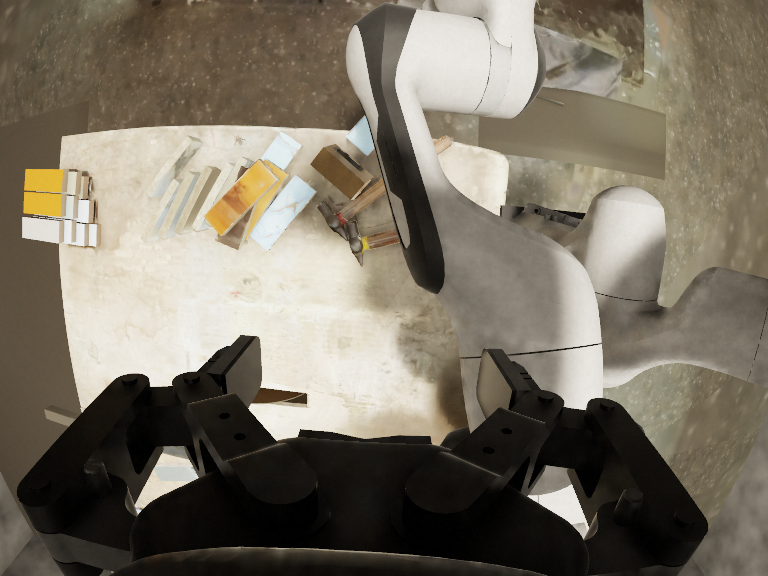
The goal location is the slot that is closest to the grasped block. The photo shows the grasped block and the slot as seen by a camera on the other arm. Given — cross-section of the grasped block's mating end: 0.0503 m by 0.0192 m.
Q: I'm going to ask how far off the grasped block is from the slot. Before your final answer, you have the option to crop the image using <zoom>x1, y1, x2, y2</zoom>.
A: <zoom>290, 100, 390, 200</zoom>
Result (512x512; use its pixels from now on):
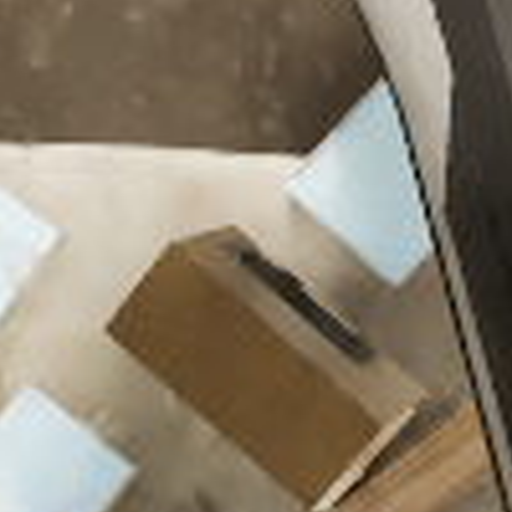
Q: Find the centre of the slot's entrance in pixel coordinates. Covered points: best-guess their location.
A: (299,300)
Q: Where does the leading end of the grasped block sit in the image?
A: (344,233)
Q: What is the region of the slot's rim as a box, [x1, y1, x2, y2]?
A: [230, 246, 366, 356]
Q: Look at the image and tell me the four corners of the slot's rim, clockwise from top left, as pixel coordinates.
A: (230,253), (251,246), (366,346), (349,356)
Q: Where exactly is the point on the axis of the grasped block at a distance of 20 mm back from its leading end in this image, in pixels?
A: (384,190)
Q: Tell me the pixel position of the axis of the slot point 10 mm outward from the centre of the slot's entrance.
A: (317,279)
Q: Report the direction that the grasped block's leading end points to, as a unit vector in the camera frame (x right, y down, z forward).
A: [-0.67, 0.59, 0.45]
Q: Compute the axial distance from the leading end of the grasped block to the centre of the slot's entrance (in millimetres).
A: 32.4
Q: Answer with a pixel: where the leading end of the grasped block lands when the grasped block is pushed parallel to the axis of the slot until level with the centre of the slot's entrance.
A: (285,304)
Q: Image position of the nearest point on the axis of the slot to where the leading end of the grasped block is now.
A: (358,230)
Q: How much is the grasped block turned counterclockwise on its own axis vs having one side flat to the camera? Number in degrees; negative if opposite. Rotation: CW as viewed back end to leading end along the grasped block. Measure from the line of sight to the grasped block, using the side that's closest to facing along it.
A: -7
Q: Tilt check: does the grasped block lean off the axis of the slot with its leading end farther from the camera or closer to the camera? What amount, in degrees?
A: 1° farther
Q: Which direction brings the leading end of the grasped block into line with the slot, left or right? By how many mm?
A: 2.9 mm right
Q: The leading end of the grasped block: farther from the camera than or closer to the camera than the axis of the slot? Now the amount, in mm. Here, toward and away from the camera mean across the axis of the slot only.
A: Hard to tell from this view: probably between 24.0 mm closer and 2.0 mm farther. A closer look or another angle would help.
